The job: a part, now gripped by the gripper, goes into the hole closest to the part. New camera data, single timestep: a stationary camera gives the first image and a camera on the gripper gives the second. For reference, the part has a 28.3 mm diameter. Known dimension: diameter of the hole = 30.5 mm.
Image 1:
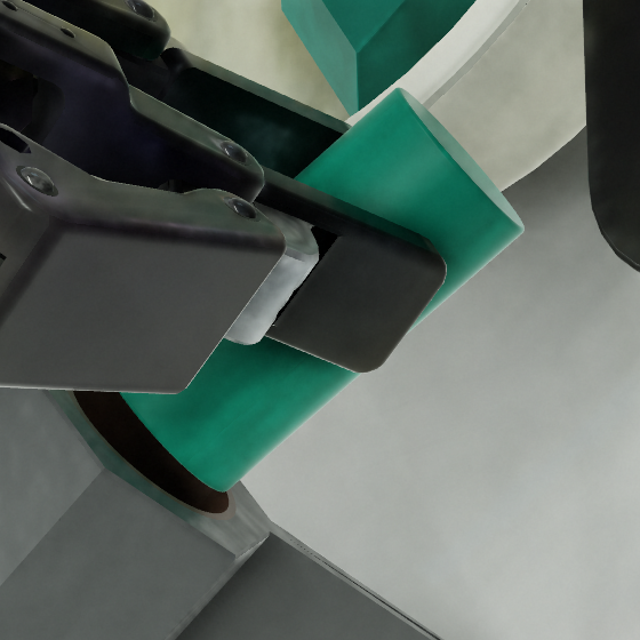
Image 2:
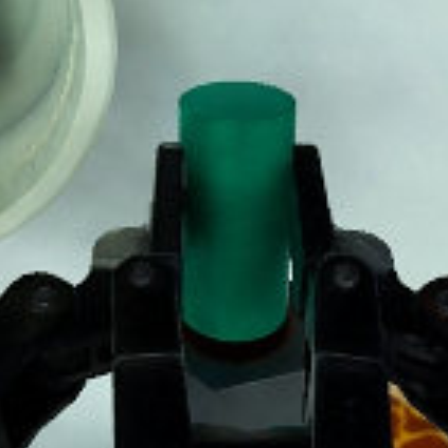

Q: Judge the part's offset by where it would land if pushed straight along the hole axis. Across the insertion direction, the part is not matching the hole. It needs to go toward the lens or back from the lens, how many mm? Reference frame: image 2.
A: Back from the lens, 1 mm.

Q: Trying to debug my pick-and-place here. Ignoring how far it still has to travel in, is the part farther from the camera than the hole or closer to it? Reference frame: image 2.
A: Closer

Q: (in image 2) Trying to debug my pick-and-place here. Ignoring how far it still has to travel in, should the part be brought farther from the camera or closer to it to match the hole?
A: Farther

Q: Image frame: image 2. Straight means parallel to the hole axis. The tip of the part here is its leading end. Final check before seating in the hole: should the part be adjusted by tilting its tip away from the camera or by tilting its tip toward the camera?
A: It should be adjusted by tilting its tip 9° away from the camera.
